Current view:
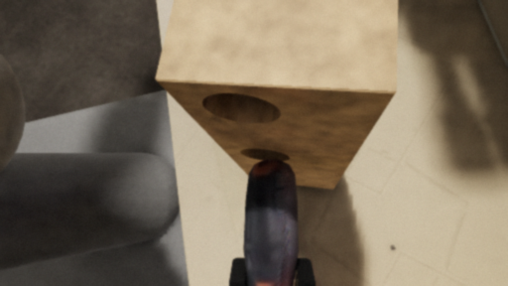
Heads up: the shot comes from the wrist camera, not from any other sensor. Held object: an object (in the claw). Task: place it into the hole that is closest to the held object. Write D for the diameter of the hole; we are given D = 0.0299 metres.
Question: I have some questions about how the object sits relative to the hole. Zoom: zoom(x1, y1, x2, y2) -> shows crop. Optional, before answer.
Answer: zoom(130, 56, 360, 286)
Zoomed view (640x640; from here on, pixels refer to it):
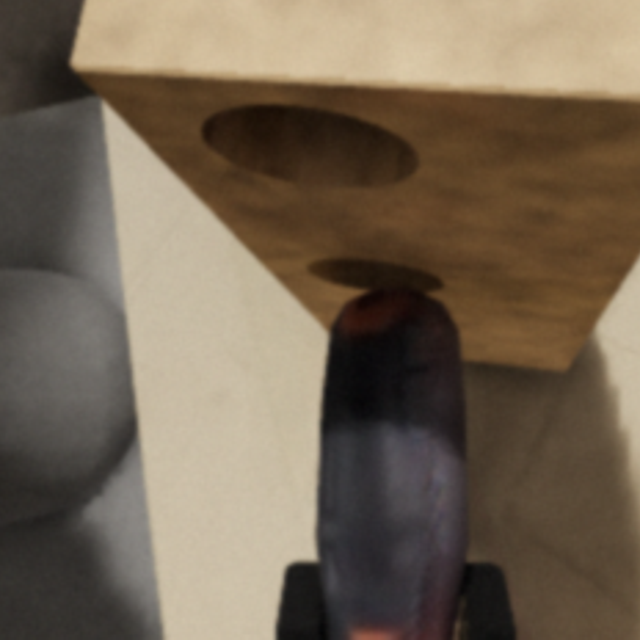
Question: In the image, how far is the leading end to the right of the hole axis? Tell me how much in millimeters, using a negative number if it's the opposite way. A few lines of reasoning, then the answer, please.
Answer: Leading end at (393, 289), hole at (374, 277)
Gap along the axis ≈ 5.2 mm
Pushed straight in, it lands at (396, 264)
Its miss has a component of 19.8 px to the right
Scale that way ≈ 4.8 px/mm
Offset = 19.8 / 4.8 = 4.1 mm
Final answer: 4.1
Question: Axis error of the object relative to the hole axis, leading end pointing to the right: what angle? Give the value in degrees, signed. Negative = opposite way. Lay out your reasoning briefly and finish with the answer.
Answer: Leading end at (393, 289)
50 mm back along its center line: (395, 555)
If it were straight, that would be at (361, 553)
The difference has a component of 33.9 px to the right
At about 5.44 px/mm, that's 33.9 / 5.44 = 6.2 mm
Its back end leans asin(6.2 / 50) = 7° that way, so its leading end points to the left
Final answer: -7
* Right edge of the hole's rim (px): (444, 286)
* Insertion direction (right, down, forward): [0.13, -0.96, 0.26]
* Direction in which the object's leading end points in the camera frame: [0.01, -0.97, 0.26]
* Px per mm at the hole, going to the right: 4.6
